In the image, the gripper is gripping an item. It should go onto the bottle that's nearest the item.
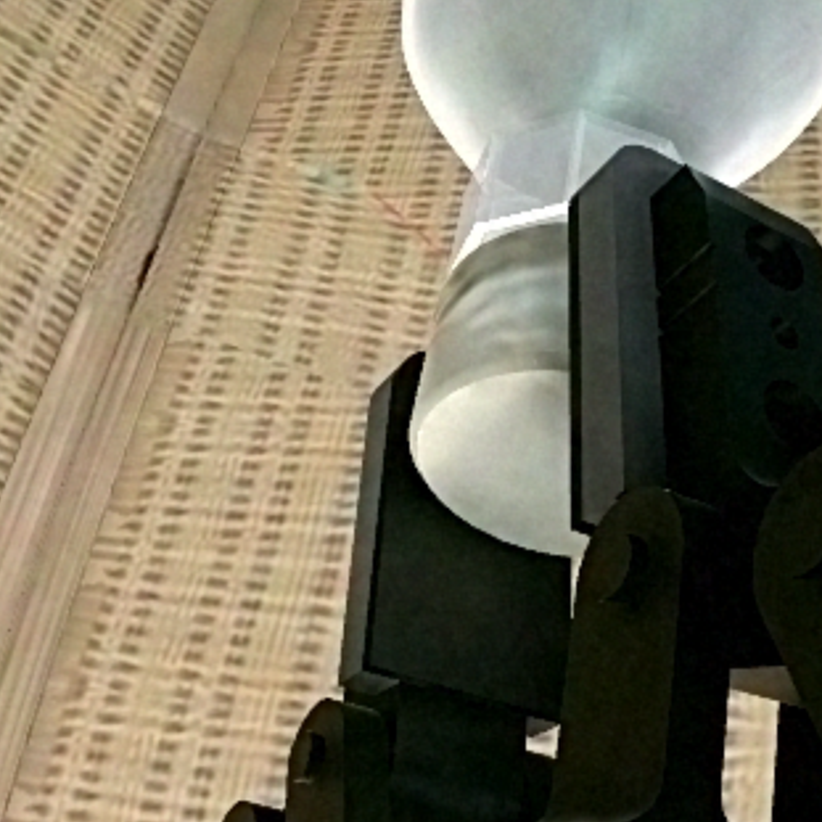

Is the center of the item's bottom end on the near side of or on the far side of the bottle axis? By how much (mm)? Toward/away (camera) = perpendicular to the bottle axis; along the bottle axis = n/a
1 mm to the far side

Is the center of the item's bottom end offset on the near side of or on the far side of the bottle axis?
far side

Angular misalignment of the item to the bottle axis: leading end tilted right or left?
right

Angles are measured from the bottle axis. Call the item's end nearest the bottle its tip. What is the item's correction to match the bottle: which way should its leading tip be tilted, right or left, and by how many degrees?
Left, 2 degrees

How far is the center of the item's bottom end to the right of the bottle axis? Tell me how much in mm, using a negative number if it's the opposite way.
3

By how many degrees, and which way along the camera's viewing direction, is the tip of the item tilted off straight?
4° away from the camera

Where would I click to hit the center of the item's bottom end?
[590, 337]

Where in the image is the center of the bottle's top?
[571, 291]

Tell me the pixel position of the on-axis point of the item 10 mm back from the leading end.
[578, 414]

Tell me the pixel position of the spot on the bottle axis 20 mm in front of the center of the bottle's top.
[549, 454]

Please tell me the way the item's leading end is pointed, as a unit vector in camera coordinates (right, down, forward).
[0.14, -0.65, 0.75]

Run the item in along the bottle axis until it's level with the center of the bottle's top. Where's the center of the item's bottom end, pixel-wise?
[594, 299]

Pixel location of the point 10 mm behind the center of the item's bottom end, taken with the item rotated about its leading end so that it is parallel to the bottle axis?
[580, 419]
